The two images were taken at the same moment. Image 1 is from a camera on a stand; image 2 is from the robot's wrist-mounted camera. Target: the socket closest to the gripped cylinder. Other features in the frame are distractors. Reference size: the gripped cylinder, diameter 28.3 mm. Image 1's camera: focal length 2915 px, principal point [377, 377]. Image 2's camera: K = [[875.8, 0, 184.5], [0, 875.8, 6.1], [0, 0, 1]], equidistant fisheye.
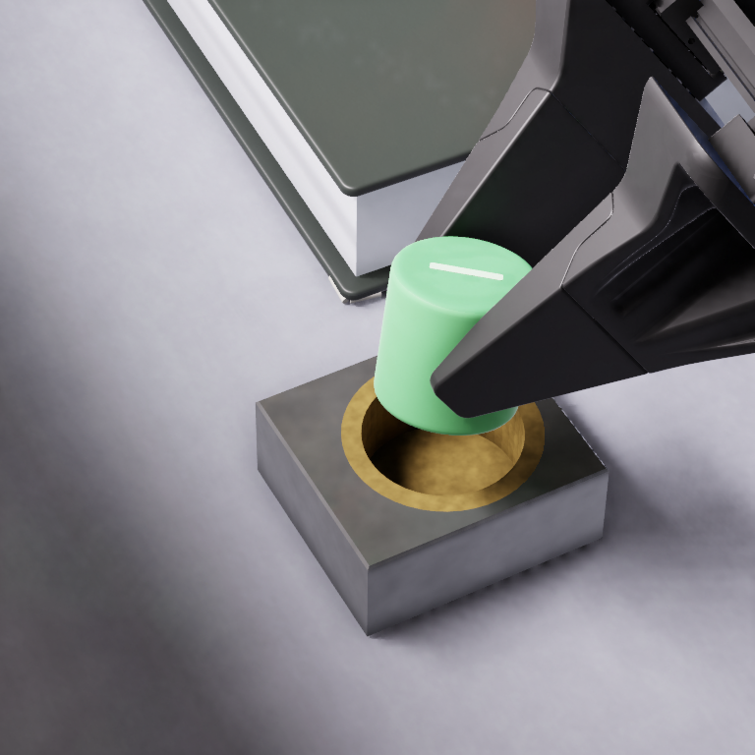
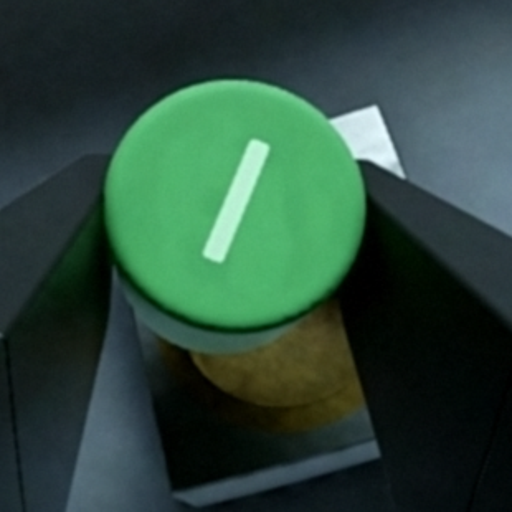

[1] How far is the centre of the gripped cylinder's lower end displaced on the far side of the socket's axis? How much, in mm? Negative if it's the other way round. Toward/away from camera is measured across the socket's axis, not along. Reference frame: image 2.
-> 4.0
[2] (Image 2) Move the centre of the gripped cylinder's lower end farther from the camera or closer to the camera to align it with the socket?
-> Closer
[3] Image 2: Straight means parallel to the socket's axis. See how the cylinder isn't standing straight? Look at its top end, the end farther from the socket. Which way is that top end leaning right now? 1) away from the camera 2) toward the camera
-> 2
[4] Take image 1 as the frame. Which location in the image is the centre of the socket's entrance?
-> [443, 432]
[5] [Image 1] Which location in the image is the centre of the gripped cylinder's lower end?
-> [445, 396]
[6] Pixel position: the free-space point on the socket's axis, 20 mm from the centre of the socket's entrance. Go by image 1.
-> [445, 365]
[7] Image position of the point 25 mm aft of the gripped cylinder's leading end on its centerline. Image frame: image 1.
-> [463, 287]
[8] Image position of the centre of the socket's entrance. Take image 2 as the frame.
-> [284, 303]
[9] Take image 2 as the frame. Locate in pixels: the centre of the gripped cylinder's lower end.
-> [219, 252]
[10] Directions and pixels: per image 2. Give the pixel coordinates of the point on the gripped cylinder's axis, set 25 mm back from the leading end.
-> [234, 207]
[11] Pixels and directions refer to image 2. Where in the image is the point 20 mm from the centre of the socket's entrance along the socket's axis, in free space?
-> [269, 258]
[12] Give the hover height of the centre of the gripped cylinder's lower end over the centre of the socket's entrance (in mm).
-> 18.9 mm
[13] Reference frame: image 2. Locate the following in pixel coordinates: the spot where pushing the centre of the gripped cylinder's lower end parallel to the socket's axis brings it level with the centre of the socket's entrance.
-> [239, 295]
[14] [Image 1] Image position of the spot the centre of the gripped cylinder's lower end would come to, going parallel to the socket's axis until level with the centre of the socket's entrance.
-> [443, 460]
